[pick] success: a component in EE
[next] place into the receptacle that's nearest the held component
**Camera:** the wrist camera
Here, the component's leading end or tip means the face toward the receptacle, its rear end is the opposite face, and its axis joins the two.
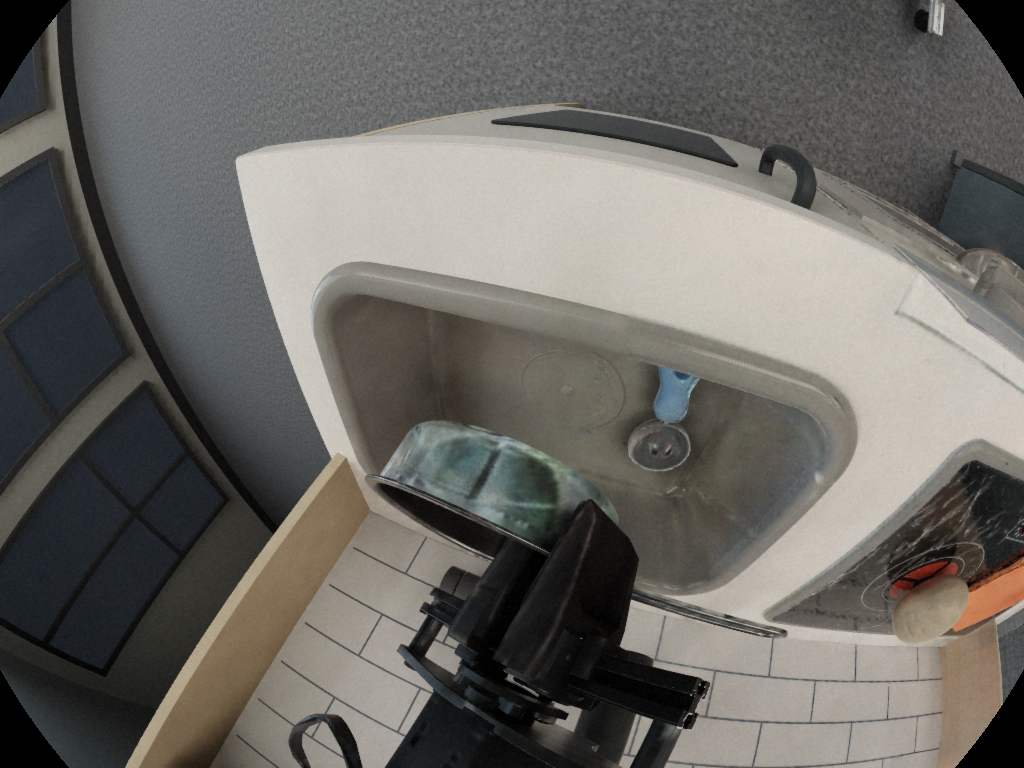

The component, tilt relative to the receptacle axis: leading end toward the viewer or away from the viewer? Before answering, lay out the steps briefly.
If it were straight, the component would be seen about 58° from end-on
It's seen about 73° from end-on
Its rear end leans 73 - 58 = 15° away from the viewer, so its leading end points toward the viewer
So: toward

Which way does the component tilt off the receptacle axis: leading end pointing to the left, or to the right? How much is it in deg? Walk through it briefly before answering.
Leading end at (513, 479)
20 mm back along its center line: (492, 524)
If it were straight, that would be at (494, 521)
The difference has a component of 1.0 px to the left
At about 2.68 px/mm, that's 1.0 / 2.68 = 0.4 mm
Its rear end leans asin(0.4 / 20) = 1° that way, so its leading end points to the right
So: 1 degree right

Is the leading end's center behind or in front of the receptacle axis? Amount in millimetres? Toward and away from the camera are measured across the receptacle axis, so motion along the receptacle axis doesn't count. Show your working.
Leading end at (513, 479), receptacle at (540, 481)
Gap along the axis ≈ 19.7 mm
Pushed straight in, it lands at (530, 444)
Its miss has a component of 30.6 px toward the viewer
Scale that way ≈ 1.3 px/mm
Offset = 30.6 / 1.3 = 23.5 mm
So: 23.5 mm in front
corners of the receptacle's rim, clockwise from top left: (309, 280), (860, 428), (692, 598), (378, 491)
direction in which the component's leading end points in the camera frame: [0.41, -0.78, 0.48]
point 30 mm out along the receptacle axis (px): (518, 535)
